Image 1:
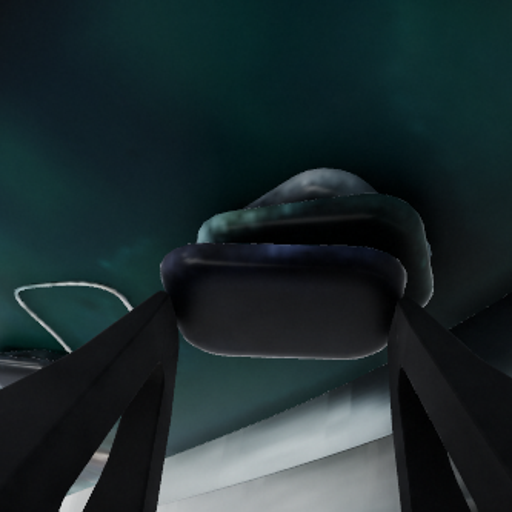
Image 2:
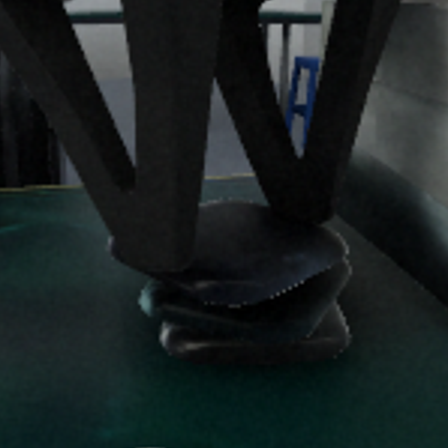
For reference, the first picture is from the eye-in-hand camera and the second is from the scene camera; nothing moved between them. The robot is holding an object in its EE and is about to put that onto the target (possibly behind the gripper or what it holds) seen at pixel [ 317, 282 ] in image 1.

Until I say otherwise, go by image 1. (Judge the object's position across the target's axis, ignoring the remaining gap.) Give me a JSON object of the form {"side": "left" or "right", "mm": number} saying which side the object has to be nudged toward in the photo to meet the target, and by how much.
{"side": "right", "mm": 6}

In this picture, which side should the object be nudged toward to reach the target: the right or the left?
It should be nudged toward the right.

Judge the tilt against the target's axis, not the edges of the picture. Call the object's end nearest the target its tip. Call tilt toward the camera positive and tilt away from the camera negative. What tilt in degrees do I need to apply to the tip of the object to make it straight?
-3°

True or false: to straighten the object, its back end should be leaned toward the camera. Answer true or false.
true

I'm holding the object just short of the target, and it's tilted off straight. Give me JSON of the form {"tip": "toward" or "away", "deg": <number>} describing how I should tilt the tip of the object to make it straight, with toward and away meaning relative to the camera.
{"tip": "away", "deg": 3}

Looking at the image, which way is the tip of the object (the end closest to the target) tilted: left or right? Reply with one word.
left

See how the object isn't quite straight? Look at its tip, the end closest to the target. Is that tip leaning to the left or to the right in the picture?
Left

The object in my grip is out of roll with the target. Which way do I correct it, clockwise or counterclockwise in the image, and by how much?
Counterclockwise, by 15°.

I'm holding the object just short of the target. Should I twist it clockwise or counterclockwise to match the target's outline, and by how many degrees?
Counterclockwise, 15 degrees.
